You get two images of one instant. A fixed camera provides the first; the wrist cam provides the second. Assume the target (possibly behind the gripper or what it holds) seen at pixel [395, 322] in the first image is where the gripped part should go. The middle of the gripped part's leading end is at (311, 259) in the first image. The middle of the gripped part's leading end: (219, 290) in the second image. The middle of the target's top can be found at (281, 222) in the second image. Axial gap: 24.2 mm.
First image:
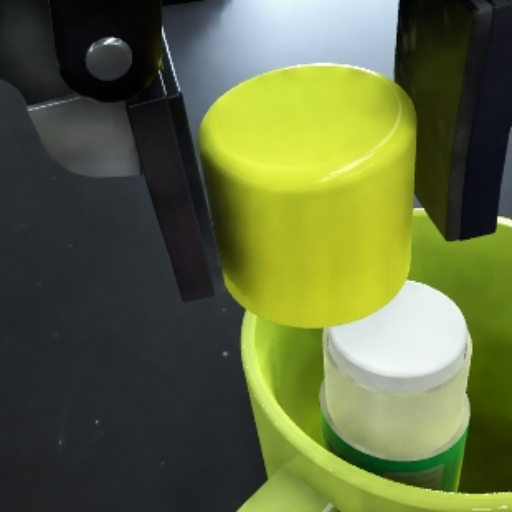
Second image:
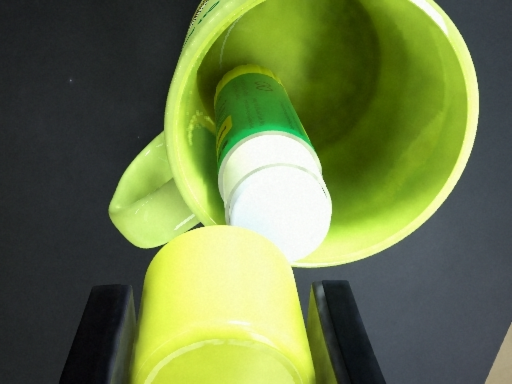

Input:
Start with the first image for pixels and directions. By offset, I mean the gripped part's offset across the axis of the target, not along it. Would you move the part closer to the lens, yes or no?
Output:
No
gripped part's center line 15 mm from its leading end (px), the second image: (221, 339)
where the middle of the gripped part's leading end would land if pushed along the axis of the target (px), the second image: (218, 232)
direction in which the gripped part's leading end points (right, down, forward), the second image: [-0.07, -0.44, 0.90]

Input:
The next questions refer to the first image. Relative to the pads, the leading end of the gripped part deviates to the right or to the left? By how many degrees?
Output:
0°
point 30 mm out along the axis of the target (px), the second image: (298, 295)
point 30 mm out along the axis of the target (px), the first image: (399, 204)
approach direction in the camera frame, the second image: [-0.07, -0.42, 0.90]
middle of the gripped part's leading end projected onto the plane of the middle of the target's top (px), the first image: (318, 348)

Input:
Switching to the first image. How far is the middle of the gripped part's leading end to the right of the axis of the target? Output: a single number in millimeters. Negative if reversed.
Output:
-13.9

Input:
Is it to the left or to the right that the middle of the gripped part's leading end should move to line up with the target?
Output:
right
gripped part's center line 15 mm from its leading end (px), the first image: (306, 192)
